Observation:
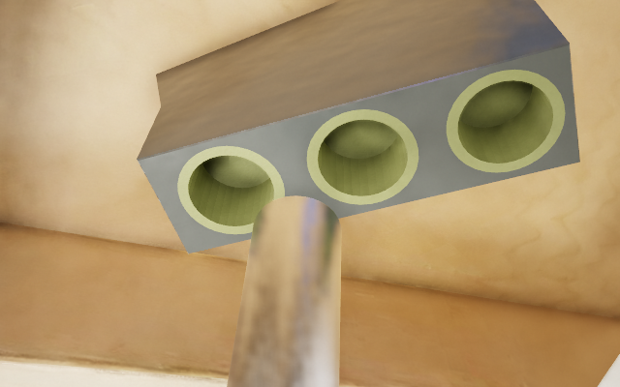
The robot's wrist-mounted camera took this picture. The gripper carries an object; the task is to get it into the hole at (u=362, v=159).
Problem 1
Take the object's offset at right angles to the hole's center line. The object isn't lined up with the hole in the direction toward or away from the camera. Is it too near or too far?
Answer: Too far

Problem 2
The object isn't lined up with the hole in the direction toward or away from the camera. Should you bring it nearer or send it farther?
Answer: Nearer

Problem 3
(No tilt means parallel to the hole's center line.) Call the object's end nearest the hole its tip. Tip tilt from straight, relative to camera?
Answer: 6° toward the camera.

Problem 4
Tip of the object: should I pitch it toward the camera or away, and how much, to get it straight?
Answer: Away, 6°

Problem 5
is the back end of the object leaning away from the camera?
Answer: yes

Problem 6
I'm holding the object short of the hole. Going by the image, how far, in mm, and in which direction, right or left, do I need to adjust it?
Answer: 20.4 mm, right

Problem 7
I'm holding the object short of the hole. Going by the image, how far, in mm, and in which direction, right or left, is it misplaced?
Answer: 20.4 mm, left

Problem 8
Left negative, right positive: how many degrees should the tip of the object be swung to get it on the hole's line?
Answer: -2°

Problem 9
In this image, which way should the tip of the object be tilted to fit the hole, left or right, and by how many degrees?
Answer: Left, 2 degrees

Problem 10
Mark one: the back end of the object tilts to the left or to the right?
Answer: left
